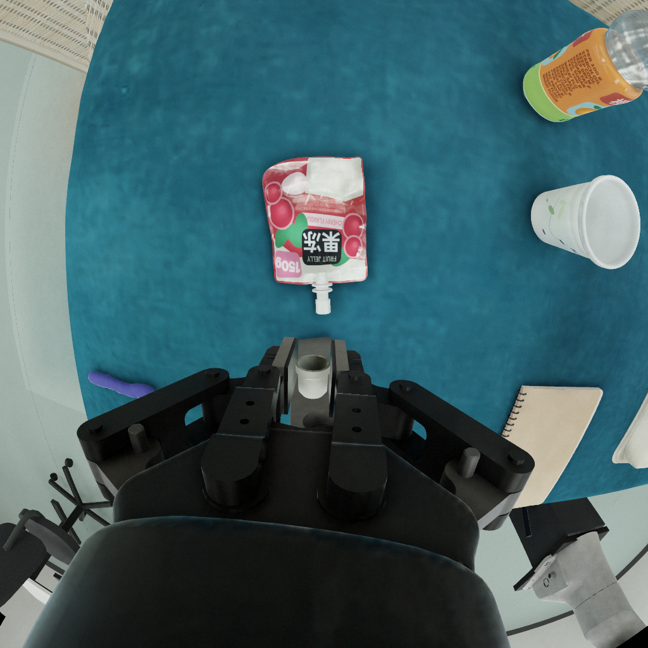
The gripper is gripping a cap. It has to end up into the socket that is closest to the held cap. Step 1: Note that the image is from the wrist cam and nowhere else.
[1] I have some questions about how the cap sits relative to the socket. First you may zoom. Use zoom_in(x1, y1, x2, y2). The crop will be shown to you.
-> zoom_in(260, 350, 400, 490)
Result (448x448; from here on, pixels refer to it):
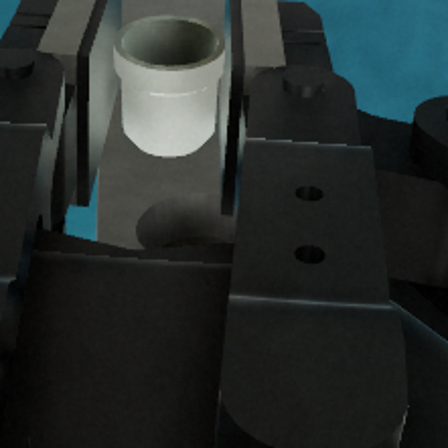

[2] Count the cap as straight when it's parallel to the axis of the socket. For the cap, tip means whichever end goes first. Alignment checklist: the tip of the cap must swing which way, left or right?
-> right

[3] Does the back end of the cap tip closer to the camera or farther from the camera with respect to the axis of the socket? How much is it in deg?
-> 4 deg closer

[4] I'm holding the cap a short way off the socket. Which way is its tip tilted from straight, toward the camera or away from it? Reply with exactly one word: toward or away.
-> away

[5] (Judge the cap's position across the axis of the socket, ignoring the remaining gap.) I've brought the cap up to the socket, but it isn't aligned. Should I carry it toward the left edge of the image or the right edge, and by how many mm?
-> The right edge, 2.5 mm

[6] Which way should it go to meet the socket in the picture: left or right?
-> Right

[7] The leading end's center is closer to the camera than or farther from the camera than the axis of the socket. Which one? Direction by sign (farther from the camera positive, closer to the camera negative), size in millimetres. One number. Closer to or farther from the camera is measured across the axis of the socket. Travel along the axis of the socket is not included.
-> -11.2

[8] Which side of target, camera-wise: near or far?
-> Near.
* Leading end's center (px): (168, 134)
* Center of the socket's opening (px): (193, 225)
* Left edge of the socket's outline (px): (134, 231)
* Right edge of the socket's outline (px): (251, 219)
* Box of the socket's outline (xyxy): [135, 193, 250, 261]
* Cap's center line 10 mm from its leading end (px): (169, 80)
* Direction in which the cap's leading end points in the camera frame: [-0.03, 0.92, 0.38]
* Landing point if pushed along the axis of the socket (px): (183, 264)
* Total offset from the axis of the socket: 11.5 mm
